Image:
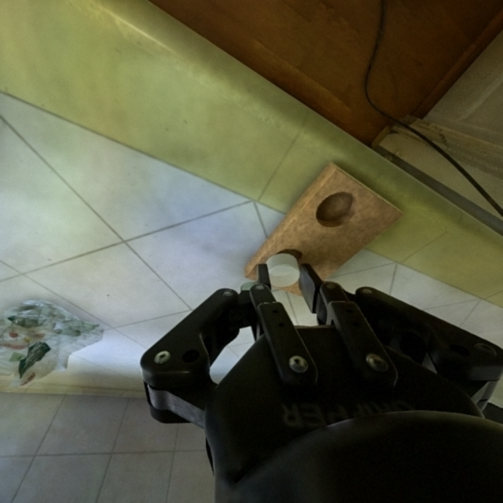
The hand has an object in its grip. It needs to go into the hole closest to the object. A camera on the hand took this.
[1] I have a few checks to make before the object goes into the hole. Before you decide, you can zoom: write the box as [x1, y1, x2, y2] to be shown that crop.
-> [230, 200, 330, 300]
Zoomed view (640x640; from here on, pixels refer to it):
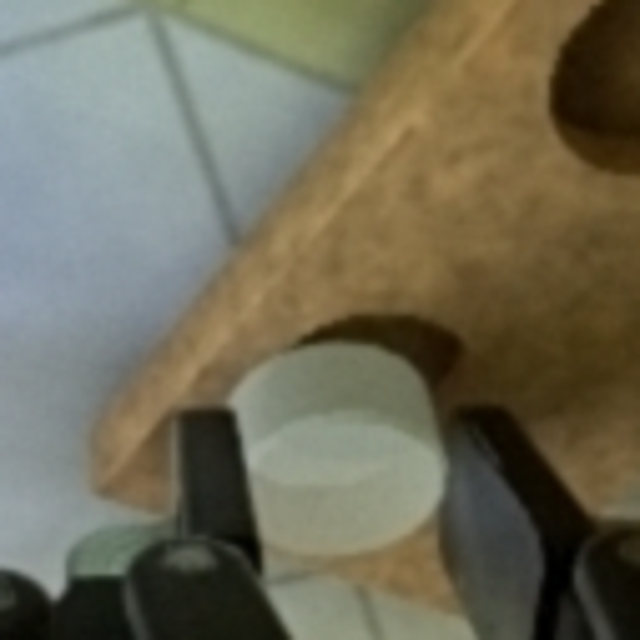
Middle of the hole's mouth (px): (367, 392)
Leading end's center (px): (326, 418)
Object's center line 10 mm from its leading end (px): (337, 475)
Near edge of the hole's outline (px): (352, 316)
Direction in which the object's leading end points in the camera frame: [-0.03, -0.66, 0.75]
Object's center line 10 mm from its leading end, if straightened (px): (338, 476)
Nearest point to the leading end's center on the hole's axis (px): (368, 395)
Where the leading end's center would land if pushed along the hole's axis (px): (325, 414)
